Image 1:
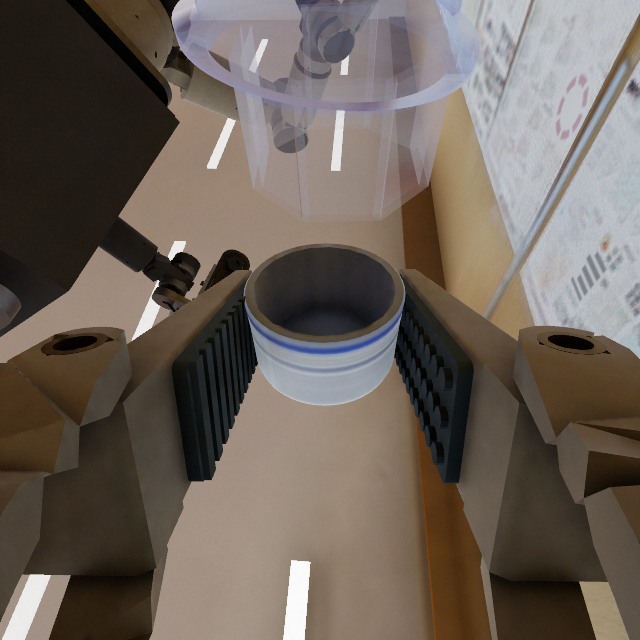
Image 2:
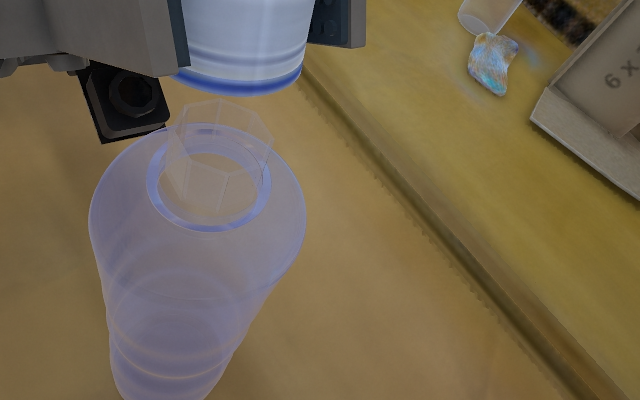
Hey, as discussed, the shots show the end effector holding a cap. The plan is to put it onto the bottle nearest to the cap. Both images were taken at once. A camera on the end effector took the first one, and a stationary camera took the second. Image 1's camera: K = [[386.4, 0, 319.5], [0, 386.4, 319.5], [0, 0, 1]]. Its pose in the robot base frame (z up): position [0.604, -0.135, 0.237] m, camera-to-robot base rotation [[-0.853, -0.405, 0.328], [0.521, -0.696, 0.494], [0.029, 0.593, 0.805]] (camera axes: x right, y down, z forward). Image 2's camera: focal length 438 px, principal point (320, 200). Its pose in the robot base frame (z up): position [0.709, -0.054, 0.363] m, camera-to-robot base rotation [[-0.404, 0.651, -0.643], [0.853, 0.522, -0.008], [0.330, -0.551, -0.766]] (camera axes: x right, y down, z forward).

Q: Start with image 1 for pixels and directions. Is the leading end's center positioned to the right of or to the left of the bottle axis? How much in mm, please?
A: left, 3.1 mm
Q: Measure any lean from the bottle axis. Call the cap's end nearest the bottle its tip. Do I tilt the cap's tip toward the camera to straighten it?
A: Yes.
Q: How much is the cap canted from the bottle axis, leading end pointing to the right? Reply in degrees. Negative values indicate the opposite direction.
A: 0
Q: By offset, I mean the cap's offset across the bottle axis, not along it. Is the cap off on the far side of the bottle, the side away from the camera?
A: No
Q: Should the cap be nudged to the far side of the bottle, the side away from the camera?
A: Yes
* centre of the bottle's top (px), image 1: (340, 167)
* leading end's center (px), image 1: (324, 285)
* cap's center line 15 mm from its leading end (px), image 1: (325, 335)
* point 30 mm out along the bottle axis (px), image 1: (338, 290)
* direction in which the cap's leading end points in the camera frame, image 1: [-0.02, -0.73, -0.68]
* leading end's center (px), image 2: (227, 53)
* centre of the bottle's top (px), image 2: (224, 135)
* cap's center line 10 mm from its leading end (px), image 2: (230, 9)
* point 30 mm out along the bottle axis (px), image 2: (247, 44)
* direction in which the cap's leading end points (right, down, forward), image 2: [-0.23, 0.68, 0.69]
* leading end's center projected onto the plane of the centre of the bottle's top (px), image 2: (210, 132)
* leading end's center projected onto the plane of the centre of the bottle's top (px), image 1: (320, 174)
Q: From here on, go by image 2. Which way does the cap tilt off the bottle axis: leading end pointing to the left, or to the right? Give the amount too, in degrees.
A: right, 6°
